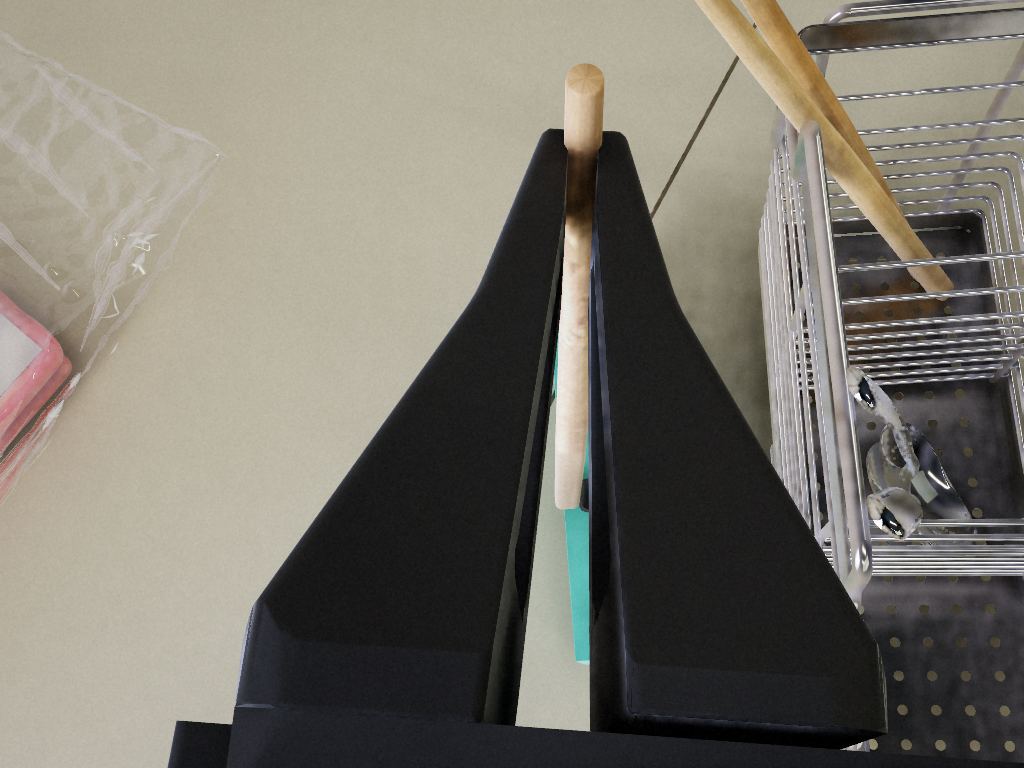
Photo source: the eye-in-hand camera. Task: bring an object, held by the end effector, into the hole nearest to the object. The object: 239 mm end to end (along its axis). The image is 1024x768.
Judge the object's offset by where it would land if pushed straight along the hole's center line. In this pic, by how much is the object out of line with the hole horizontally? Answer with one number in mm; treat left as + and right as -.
+9.7 mm
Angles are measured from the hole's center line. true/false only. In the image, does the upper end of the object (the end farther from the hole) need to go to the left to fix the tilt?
true
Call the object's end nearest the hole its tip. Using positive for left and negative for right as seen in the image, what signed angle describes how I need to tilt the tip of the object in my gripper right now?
-7°
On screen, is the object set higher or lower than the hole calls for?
lower
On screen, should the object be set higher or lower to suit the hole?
higher
